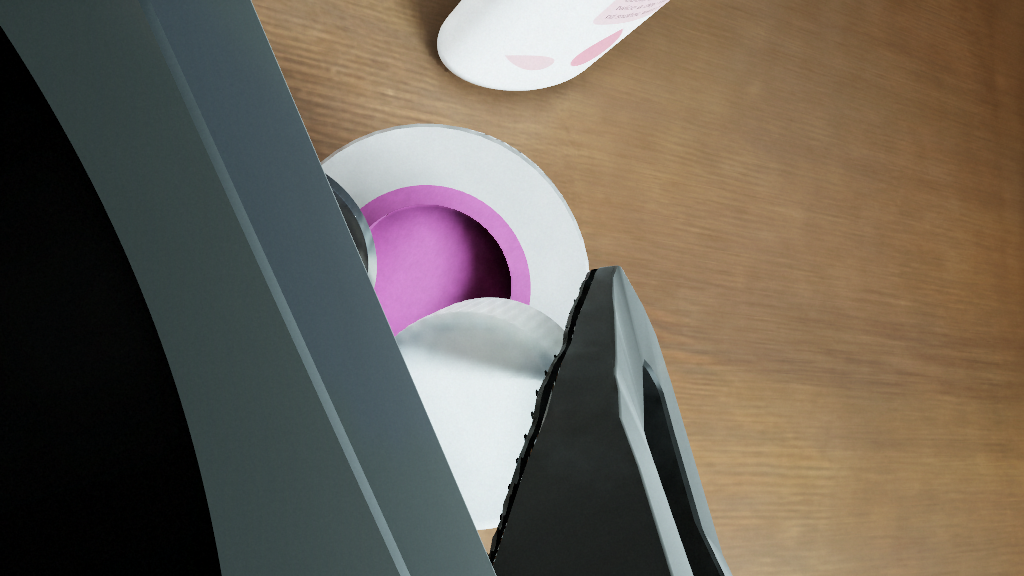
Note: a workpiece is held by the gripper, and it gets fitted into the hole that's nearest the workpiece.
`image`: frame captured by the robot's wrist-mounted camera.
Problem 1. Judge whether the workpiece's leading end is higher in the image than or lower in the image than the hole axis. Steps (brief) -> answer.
Leading end at (492, 397), hole at (427, 288)
Gap along the axis ≈ 35.1 mm
Pushed straight in, it lands at (499, 344)
Its miss has a component of 55.6 px toward the bottom of the picture
Scale that way ≈ 5.28 px/mm
Offset = 55.6 / 5.28 = 10.5 mm
Answer: Lower

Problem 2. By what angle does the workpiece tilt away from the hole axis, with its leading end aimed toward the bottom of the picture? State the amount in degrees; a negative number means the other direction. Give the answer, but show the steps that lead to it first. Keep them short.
Leading end at (492, 397)
10 mm back along its center line: (475, 412)
If it were straight, that would be at (490, 417)
The difference has a component of 4.4 px toward the top of the picture
At about 7.0 px/mm, that's 4.4 / 7.0 = 0.6 mm
Its rear end leans asin(0.6 / 10) = 3° that way, so its leading end points toward the bottom of the picture
Answer: 3

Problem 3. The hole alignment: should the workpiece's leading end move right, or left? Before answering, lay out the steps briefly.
Leading end at (492, 397), hole at (427, 288)
Gap along the axis ≈ 35.1 mm
Pushed straight in, it lands at (499, 344)
Its miss has a component of 71.3 px right
Scale that way ≈ 5.38 px/mm
Offset = 71.3 / 5.38 = 13.3 mm
Answer: Left

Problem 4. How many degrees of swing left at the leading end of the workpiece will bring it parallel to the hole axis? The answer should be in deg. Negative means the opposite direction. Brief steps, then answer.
Leading end at (492, 397)
10 mm back along its center line: (475, 412)
If it were straight, that would be at (490, 417)
The difference has a component of 15.0 px left
At about 7.26 px/mm, that's 15.0 / 7.26 = 2.1 mm
Its rear end leans asin(2.1 / 10) = 12° that way, so its leading end points right
Answer: 12

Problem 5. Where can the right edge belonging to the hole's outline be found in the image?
(511, 288)

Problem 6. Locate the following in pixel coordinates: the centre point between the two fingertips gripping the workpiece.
(485, 370)

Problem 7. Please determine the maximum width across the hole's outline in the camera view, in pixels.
168 px

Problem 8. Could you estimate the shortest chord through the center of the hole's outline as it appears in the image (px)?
163 px

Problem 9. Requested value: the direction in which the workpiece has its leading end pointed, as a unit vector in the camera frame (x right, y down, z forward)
[0.22, -0.10, 0.97]

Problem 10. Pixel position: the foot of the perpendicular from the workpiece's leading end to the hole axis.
(402, 327)
